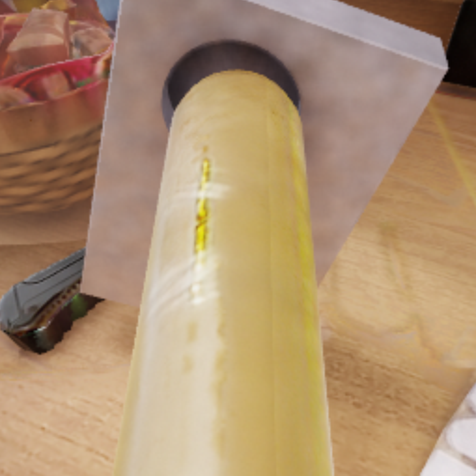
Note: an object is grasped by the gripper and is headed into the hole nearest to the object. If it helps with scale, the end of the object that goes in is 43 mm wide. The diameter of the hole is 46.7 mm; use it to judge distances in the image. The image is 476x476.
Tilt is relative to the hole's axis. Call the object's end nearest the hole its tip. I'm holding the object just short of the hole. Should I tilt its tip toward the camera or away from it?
Toward the camera.
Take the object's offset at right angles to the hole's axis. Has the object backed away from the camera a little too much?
Yes
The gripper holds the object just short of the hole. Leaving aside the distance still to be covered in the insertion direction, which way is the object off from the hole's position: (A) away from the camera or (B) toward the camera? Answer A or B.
A
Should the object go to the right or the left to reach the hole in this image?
The left
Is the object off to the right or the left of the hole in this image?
The right
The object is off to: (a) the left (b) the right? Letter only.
b
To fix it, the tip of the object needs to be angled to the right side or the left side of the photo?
It needs to be angled to the right side.
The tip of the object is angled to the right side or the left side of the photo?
It is angled to the left side.
